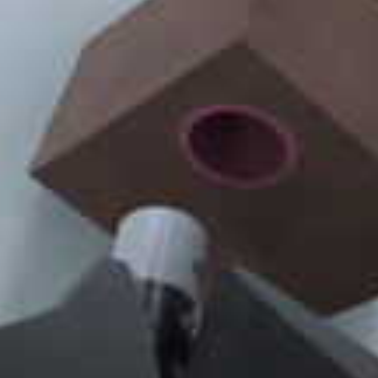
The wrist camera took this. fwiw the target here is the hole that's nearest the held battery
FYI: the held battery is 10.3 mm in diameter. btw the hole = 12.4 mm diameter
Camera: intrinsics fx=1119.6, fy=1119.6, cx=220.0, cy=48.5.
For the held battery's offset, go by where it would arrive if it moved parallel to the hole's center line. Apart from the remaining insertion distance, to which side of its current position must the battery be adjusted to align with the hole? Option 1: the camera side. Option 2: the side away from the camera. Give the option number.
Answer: 1

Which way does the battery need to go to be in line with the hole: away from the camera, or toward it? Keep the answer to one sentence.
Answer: It needs to go toward the camera.

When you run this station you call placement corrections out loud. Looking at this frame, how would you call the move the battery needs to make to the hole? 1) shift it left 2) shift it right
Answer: 2

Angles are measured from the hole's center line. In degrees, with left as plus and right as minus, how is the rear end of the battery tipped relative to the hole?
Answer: -6°

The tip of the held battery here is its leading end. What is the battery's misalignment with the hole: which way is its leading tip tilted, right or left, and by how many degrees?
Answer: Left, 6 degrees
